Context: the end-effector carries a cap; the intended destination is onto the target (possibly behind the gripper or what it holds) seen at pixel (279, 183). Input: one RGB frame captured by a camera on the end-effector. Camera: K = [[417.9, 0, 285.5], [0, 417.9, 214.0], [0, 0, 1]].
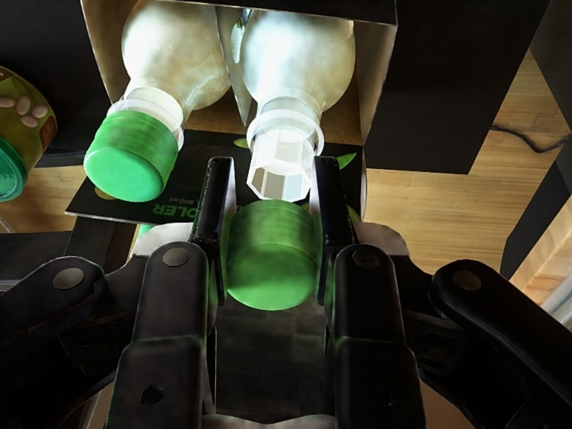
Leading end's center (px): (272, 235)
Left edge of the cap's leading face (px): (226, 231)
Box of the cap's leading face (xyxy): [226, 198, 317, 266]
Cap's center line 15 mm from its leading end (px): (271, 274)
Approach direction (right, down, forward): [0.10, -0.78, 0.62]
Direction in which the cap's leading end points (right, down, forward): [-0.01, -0.63, 0.77]
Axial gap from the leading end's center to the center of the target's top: 20 mm
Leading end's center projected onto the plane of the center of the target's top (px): (280, 183)
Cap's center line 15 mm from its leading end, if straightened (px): (266, 281)

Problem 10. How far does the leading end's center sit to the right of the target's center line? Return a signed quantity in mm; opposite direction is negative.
0

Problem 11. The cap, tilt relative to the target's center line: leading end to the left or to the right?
Left

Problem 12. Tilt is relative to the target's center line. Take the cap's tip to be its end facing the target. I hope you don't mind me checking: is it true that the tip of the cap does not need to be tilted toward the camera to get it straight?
No

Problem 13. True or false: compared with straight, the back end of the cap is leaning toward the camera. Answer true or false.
true
